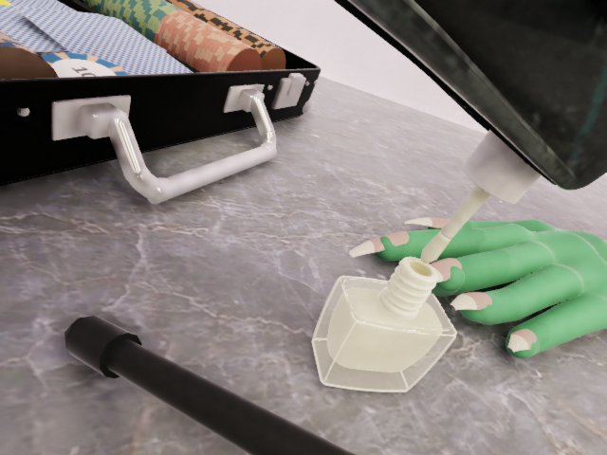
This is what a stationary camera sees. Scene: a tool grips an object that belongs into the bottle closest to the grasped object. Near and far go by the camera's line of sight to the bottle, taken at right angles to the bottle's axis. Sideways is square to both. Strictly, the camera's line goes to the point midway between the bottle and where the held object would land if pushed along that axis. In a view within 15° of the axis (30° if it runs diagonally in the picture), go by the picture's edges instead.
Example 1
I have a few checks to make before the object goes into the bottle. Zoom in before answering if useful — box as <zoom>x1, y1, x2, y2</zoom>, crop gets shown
<zoom>380, 160, 510, 290</zoom>
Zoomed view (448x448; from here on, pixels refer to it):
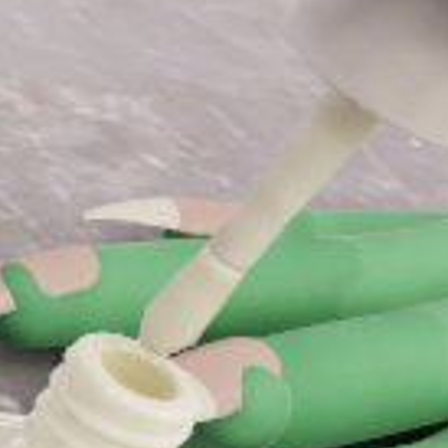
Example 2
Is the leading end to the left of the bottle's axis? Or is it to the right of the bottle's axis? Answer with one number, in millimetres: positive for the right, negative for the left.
-0.3
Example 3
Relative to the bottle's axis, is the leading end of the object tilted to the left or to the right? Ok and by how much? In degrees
left, 4.6°
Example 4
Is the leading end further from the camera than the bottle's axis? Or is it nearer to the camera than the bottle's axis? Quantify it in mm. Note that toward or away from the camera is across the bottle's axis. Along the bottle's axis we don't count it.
further, 0.4 mm
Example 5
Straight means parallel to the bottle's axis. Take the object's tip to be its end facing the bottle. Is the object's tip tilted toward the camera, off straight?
Yes.
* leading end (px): (151, 348)
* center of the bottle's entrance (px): (139, 372)
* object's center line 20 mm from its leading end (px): (308, 159)
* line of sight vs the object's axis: 64.8°
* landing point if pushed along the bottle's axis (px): (137, 368)
